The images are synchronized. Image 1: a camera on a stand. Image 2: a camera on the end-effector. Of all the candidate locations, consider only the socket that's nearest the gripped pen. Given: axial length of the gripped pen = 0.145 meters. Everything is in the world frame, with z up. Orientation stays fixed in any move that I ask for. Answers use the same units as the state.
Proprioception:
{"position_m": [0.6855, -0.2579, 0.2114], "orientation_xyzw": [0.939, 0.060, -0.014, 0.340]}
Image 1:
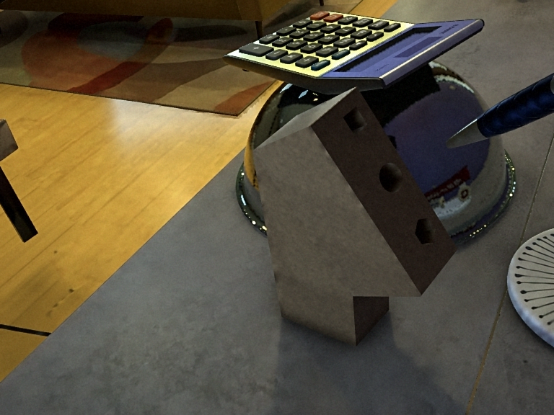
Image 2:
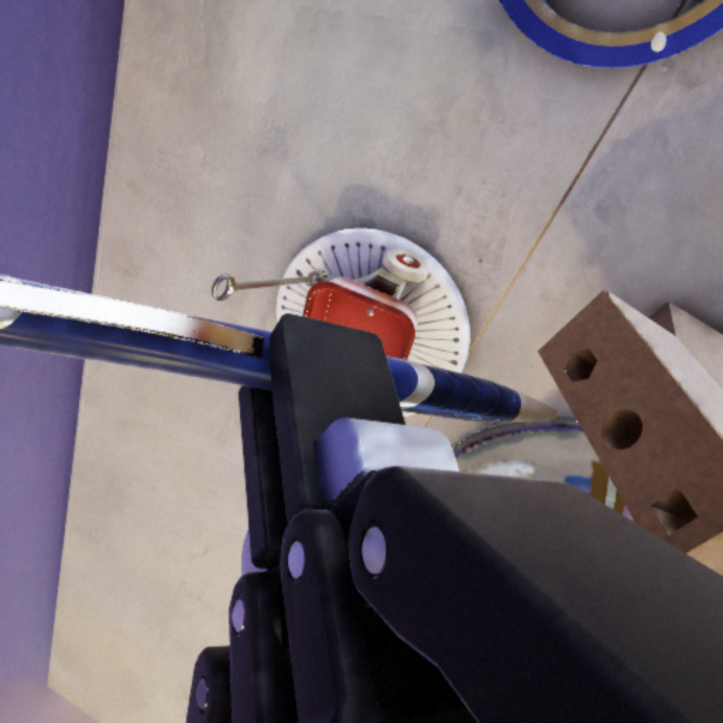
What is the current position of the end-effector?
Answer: [0.6855, -0.2579, 0.2114]
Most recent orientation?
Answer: [0.939, 0.060, -0.014, 0.340]
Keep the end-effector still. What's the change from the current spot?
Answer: [0.0000, 0.0000, 0.0000]
